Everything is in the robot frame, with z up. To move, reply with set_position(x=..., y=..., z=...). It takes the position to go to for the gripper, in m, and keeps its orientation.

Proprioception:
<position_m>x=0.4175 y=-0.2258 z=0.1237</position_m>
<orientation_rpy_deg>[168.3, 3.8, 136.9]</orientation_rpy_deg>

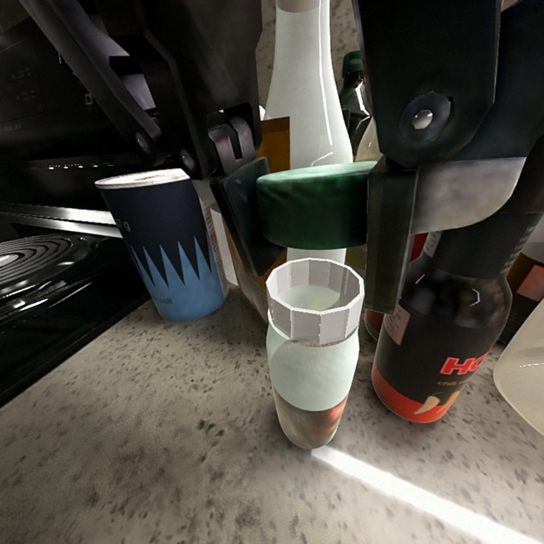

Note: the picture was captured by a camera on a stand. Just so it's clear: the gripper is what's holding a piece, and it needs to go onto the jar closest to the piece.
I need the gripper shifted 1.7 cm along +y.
set_position(x=0.4175, y=-0.2088, z=0.1237)
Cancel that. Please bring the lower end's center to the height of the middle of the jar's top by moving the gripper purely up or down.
set_position(x=0.4175, y=-0.2258, z=0.1035)
